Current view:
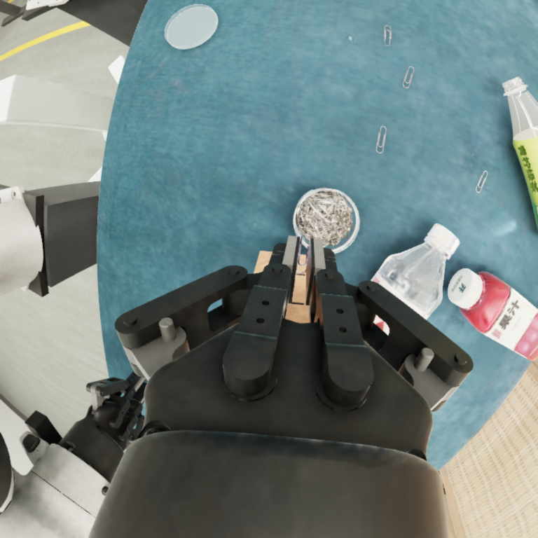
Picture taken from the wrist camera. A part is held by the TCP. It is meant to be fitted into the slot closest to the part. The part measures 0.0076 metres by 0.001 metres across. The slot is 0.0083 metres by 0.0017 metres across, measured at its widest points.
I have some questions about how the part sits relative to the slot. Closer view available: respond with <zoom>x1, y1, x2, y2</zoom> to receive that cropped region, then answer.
<zoom>250, 230, 350, 330</zoom>
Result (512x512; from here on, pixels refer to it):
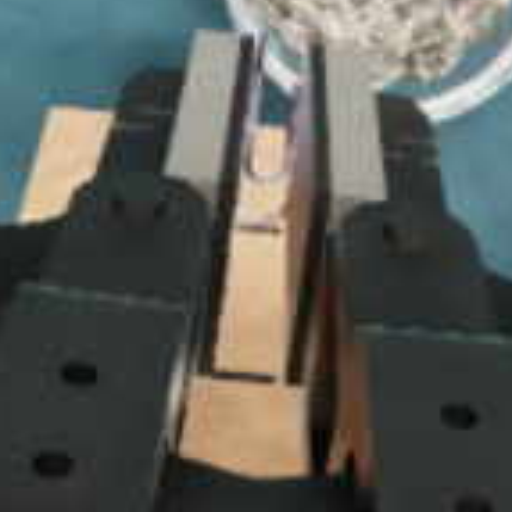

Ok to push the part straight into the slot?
Yes. It's lined up and straight, so push it straight in.
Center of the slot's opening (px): [243, 376]
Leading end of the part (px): [258, 223]
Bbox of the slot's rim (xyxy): [213, 370, 273, 383]
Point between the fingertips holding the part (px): [271, 142]
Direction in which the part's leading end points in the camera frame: [-0.04, 0.80, 0.60]
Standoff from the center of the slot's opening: 26.2 mm
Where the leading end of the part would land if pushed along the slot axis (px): [239, 376]
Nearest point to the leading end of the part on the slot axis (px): [262, 223]
